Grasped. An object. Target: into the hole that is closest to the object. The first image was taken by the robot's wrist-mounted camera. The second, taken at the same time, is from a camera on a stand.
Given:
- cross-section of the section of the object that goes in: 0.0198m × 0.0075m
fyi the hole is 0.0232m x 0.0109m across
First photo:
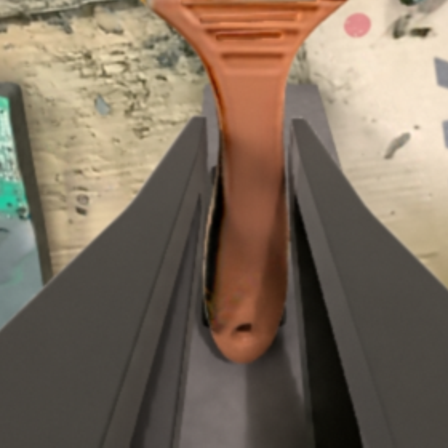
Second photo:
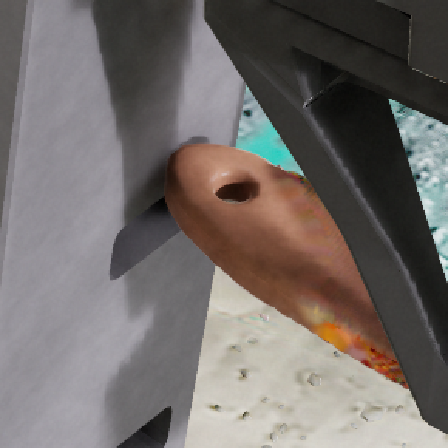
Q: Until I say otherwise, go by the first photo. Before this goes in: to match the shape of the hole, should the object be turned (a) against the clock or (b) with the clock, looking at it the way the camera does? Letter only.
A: b
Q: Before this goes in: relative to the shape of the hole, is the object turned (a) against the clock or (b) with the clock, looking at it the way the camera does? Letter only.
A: a
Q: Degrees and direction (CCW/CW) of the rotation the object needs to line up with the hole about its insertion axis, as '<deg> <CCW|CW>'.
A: 5 CW
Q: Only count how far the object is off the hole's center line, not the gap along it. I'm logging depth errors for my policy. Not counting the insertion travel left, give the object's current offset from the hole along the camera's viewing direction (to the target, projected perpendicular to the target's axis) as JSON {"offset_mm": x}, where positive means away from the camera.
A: {"offset_mm": -11.8}
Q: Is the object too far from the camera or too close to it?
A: Too close to the camera, by 11.8 mm.
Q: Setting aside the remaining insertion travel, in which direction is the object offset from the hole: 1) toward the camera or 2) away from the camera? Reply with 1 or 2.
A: 1
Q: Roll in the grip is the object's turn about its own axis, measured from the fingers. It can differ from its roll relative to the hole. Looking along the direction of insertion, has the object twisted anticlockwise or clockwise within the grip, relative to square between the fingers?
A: anticlockwise
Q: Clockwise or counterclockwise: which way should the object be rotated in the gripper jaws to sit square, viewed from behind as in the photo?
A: Clockwise
